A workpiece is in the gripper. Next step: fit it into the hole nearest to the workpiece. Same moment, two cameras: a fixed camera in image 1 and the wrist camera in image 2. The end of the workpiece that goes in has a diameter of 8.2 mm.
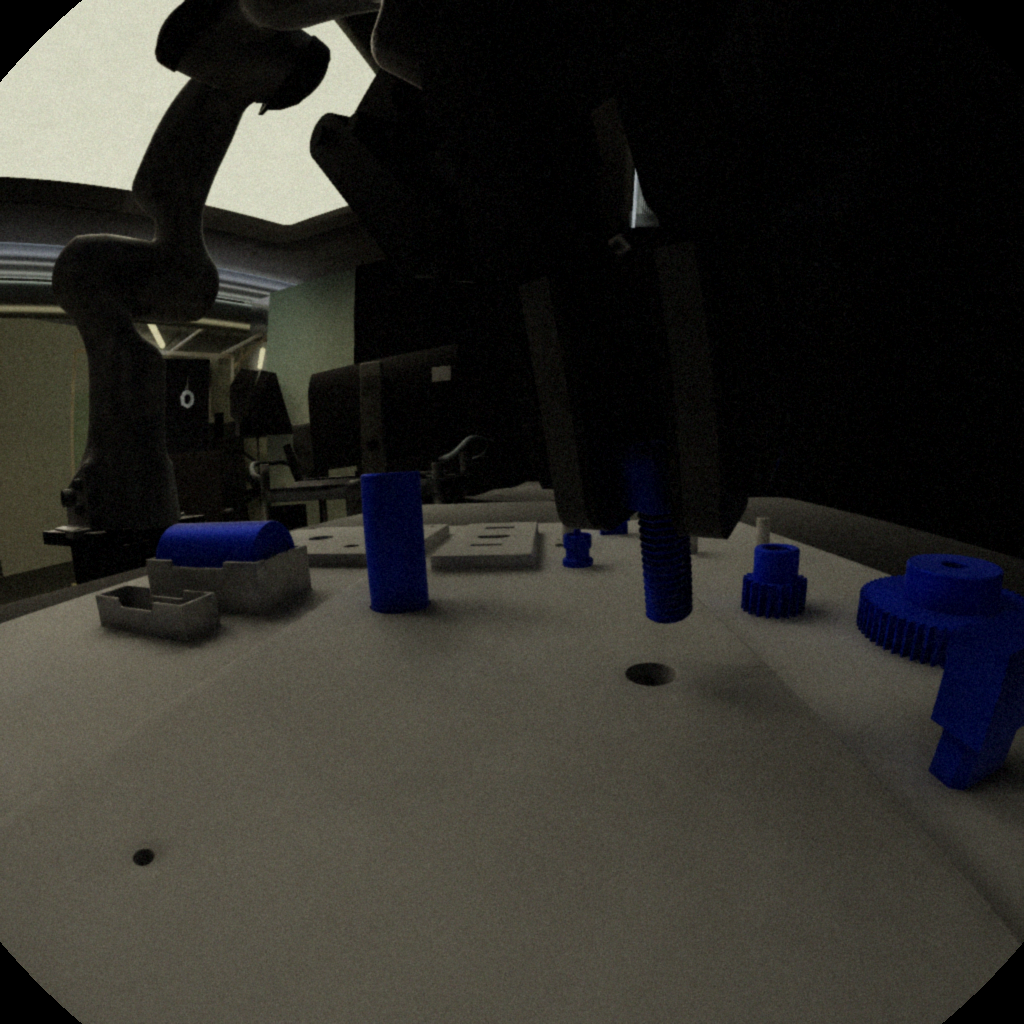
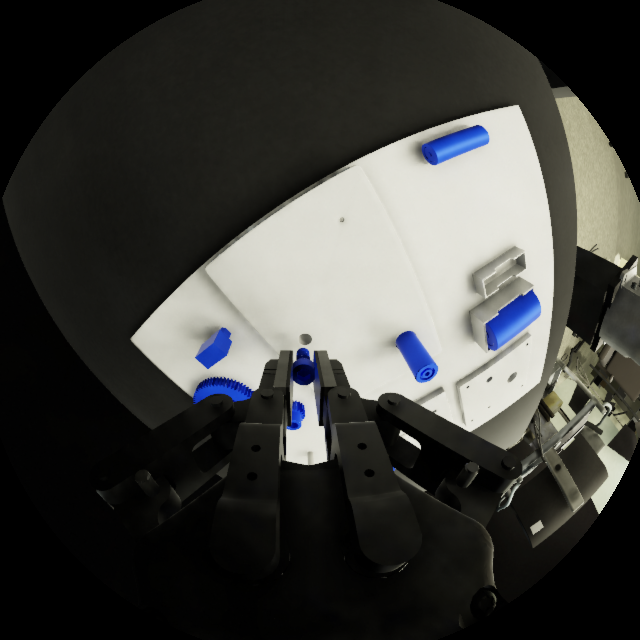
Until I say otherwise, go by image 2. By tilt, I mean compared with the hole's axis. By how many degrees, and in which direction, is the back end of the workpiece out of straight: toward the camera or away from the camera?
14.7°, toward the camera
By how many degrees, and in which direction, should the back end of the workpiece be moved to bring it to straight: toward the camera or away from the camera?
14.7°, away from the camera
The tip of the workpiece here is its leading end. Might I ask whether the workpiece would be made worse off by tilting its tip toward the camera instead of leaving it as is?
No
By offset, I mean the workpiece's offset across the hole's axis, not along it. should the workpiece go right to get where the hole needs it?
yes
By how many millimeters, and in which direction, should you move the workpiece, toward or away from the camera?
3.1 mm toward the camera
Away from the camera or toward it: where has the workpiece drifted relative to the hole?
Away from it
